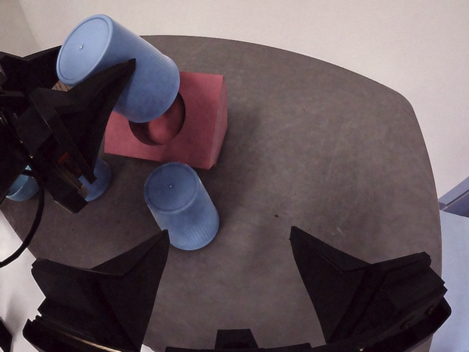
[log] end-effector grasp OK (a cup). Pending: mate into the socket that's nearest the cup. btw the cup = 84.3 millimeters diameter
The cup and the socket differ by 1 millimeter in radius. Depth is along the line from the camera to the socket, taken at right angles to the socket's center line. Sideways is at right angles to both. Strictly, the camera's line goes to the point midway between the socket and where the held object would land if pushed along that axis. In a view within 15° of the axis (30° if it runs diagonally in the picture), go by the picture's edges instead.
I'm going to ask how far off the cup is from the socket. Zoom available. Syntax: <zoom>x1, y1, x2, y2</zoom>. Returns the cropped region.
<zoom>60, 0, 270, 210</zoom>
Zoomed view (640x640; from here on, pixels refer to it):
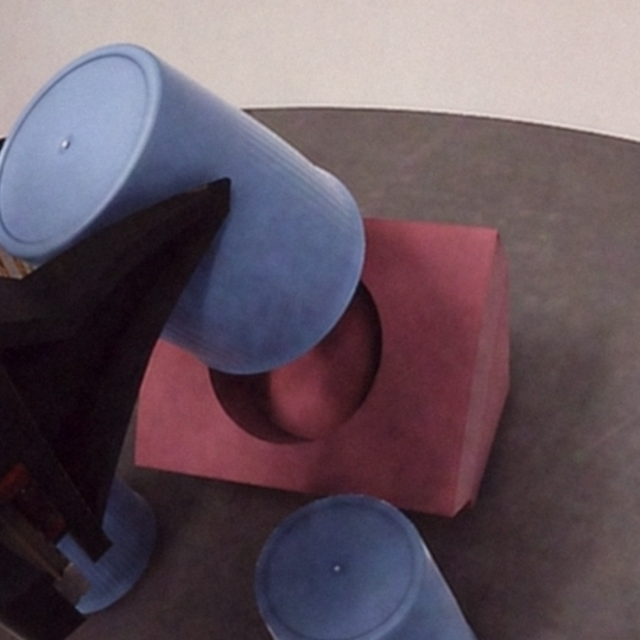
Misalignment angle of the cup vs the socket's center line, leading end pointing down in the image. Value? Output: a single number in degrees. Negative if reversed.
+5
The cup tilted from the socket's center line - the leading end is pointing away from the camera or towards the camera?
Towards
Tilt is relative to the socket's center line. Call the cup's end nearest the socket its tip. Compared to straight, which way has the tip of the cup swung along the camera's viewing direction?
Toward the camera
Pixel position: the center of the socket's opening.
(289, 347)
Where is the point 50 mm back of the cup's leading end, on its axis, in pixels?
(187, 219)
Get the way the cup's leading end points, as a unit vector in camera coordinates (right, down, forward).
[0.06, -0.10, 0.99]
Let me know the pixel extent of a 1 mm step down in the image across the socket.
2.3
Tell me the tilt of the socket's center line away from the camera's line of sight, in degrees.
25°
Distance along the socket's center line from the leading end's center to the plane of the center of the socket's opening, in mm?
45.9 mm
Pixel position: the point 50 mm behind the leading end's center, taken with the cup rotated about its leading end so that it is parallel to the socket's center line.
(188, 234)
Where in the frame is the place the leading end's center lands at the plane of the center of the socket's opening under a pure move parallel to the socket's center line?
(306, 284)
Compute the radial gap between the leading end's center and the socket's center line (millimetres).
28.7 mm
